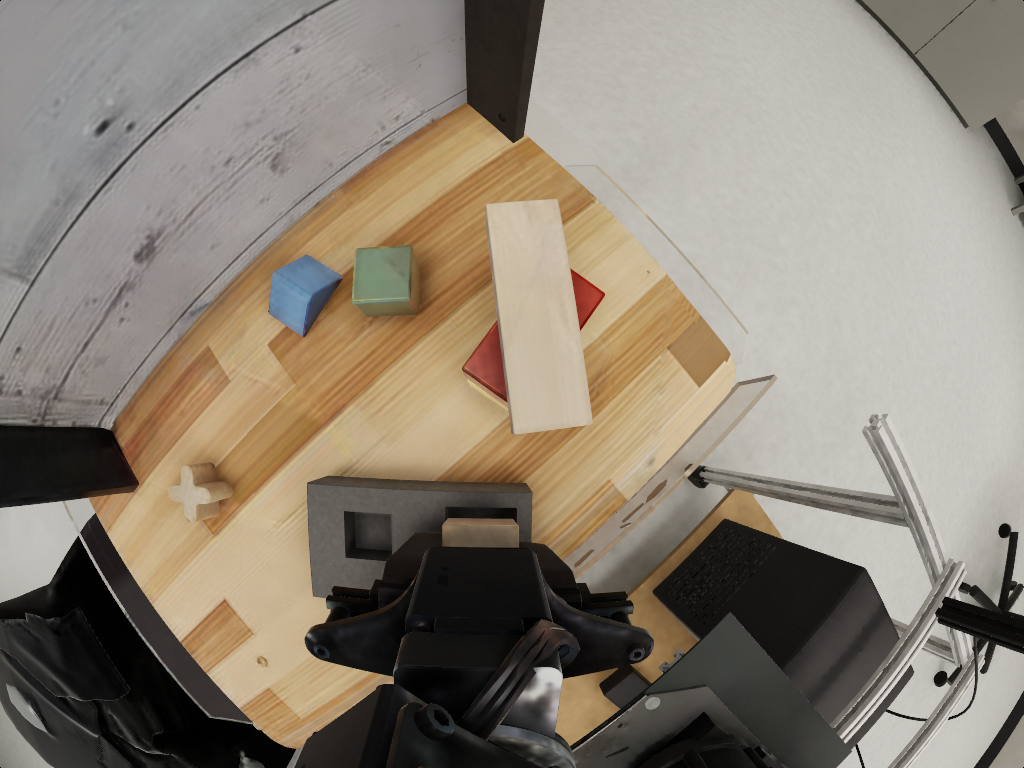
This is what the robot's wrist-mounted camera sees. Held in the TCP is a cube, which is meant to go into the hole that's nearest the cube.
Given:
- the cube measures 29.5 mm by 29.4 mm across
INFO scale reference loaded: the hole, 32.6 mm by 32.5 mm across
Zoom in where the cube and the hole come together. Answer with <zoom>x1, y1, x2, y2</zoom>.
<zoom>420, 480, 550, 610</zoom>
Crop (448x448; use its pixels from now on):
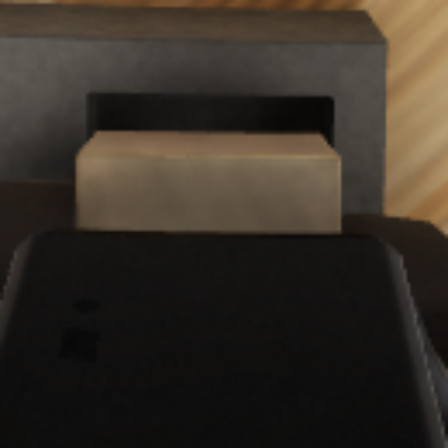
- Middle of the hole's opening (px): (209, 213)
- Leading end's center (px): (208, 242)
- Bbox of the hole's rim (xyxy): [86, 91, 334, 327]
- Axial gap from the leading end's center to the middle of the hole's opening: 3 mm
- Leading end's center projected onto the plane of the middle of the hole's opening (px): (208, 235)
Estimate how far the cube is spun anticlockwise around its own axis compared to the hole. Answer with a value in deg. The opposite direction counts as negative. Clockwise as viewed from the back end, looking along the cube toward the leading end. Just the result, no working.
0
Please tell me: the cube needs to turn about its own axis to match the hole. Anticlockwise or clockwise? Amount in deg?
0 degrees
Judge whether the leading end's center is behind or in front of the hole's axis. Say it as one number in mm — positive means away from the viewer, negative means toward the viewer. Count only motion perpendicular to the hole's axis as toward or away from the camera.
+3
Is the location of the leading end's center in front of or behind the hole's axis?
Behind
